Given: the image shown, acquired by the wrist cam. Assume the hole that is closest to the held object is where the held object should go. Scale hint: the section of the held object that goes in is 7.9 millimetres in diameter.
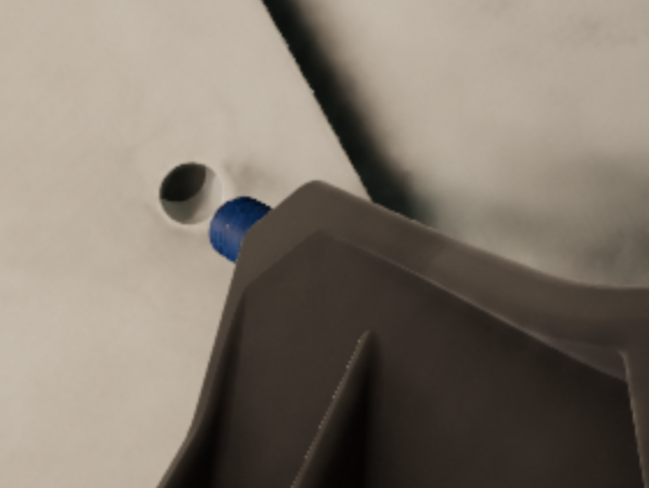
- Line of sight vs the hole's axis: 16 deg
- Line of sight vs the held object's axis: 27 deg
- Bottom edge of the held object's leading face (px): (239, 259)
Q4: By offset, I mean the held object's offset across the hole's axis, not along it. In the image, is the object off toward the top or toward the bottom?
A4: Top
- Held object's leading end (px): (238, 227)
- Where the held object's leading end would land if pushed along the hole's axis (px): (193, 169)
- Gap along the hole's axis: 33.4 mm
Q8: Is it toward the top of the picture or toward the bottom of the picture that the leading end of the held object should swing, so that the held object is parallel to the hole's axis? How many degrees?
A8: Unclear from this view: somewhere between 30 deg up and 4 deg down. I'd look again from closer, or from another side.
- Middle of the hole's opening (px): (191, 193)
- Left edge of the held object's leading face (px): (207, 231)
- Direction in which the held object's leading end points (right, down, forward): [-0.45, -0.20, 0.87]
